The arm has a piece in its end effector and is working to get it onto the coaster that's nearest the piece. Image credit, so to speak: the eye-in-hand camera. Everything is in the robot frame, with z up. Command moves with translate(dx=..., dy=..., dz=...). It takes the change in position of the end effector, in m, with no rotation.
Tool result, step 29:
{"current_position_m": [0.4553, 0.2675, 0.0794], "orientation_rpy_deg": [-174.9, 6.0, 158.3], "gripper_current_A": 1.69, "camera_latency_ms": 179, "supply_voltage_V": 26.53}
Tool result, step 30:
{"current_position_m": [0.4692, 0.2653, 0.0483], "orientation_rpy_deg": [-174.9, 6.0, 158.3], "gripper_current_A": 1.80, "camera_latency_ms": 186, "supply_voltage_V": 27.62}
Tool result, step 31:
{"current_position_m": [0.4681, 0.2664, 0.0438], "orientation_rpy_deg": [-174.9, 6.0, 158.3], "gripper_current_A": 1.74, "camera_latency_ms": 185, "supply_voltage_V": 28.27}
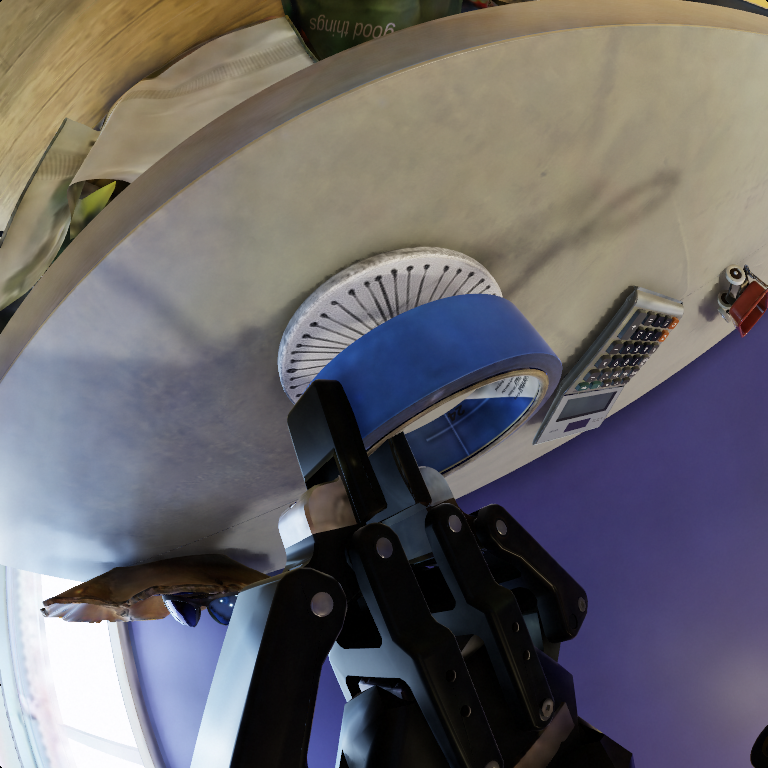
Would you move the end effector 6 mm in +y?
translate(dx=0.0000, dy=0.0060, dz=0.0000)

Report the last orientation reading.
[-174.9, 6.0, 158.3]

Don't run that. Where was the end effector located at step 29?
[0.4553, 0.2675, 0.0794]

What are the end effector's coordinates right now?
[0.4681, 0.2664, 0.0438]
